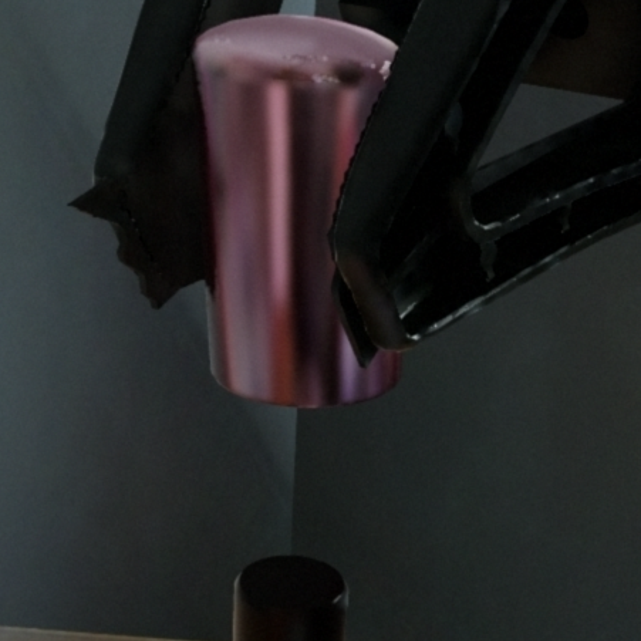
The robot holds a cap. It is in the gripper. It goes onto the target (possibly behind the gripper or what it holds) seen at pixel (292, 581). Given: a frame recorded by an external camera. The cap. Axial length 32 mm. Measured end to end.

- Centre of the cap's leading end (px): [308, 370]
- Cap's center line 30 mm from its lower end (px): [301, 46]
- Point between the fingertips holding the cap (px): [242, 268]
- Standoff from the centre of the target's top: 25.2 mm
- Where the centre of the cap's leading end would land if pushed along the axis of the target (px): [297, 584]
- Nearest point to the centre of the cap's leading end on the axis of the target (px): [302, 368]
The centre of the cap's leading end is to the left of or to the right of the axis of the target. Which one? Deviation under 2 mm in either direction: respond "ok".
ok
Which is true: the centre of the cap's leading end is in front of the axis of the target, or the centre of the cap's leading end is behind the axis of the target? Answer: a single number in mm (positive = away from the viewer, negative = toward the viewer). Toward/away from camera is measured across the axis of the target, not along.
-0.6
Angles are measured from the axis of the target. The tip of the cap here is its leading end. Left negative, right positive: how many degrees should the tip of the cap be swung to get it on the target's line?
-4°
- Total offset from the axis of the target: 0.8 mm
